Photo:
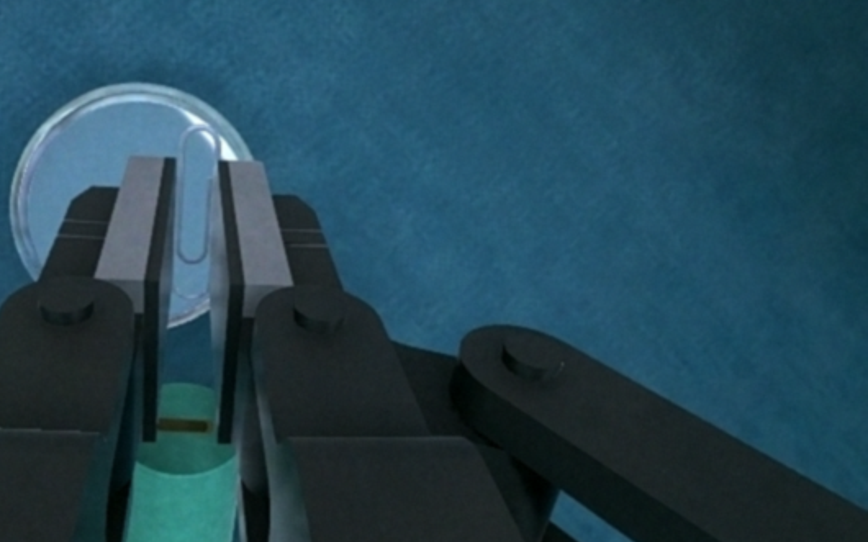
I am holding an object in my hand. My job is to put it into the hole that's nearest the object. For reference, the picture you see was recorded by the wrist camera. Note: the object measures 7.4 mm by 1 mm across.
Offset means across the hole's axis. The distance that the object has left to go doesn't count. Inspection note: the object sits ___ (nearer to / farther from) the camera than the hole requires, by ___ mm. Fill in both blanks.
Farther from, 0.6 mm
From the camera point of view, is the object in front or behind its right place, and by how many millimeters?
Behind, 0.6 mm
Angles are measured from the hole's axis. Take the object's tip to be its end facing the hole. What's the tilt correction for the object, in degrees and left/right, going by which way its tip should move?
2° left
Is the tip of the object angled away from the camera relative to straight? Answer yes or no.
no
